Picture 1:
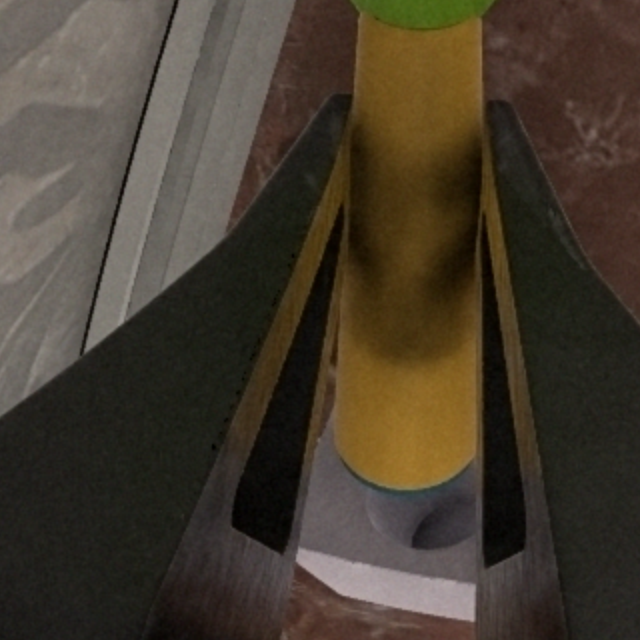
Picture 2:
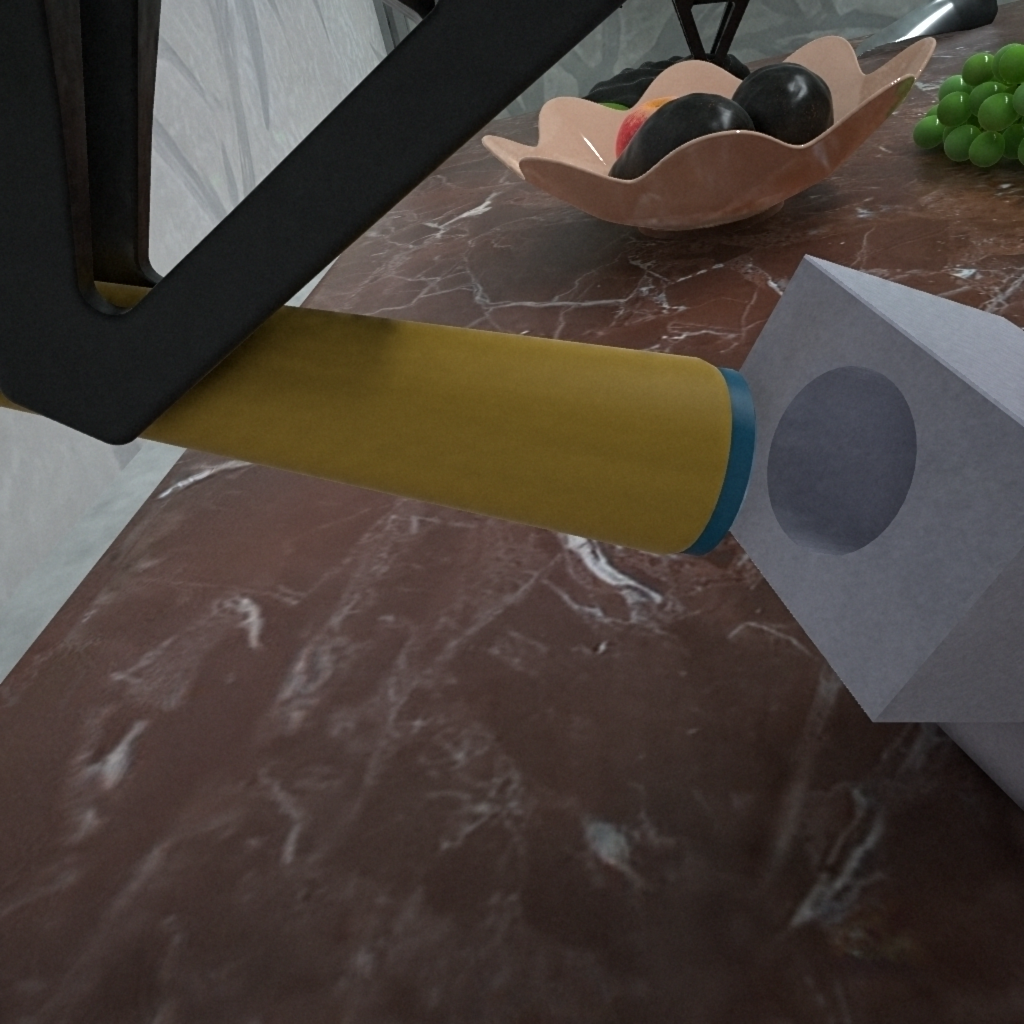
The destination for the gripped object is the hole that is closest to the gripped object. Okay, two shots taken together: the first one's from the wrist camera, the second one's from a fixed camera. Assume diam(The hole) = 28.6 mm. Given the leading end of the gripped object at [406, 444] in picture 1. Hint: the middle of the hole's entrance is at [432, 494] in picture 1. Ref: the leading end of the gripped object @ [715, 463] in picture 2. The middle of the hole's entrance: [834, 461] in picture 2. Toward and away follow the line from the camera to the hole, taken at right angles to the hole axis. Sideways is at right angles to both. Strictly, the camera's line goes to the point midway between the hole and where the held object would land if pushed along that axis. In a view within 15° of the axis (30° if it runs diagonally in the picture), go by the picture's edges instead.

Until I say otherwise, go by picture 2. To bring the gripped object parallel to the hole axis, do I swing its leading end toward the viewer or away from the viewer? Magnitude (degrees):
Away, 15°
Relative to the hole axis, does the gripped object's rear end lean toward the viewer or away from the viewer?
Away
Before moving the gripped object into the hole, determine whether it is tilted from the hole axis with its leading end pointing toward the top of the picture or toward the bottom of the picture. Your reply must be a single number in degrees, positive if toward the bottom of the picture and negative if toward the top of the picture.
0
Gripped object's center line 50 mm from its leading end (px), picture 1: [411, 299]
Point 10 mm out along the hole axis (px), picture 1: [420, 478]
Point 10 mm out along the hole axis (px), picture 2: [784, 451]
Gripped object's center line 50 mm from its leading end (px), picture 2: [358, 400]
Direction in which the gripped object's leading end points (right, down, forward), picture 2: [0.97, 0.15, 0.20]
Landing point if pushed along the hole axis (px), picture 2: [827, 482]
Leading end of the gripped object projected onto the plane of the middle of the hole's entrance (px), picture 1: [431, 481]
